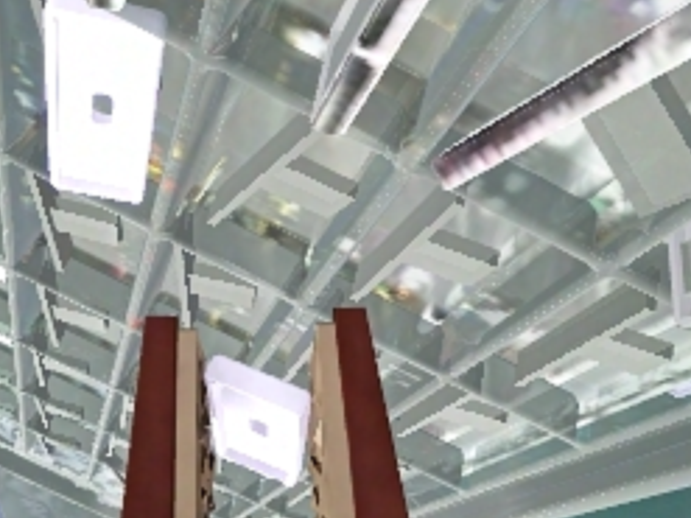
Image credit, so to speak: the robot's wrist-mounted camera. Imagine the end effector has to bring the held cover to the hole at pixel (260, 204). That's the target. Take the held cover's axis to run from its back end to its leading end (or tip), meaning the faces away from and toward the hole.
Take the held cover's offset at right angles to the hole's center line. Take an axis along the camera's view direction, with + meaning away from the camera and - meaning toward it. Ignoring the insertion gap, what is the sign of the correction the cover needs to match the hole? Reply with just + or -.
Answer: -
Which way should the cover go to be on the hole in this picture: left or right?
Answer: left
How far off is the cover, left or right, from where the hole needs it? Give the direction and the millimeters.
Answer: 12 mm right
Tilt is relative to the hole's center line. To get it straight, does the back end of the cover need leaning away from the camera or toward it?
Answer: Toward the camera
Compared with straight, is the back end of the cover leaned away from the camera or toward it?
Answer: Away from the camera
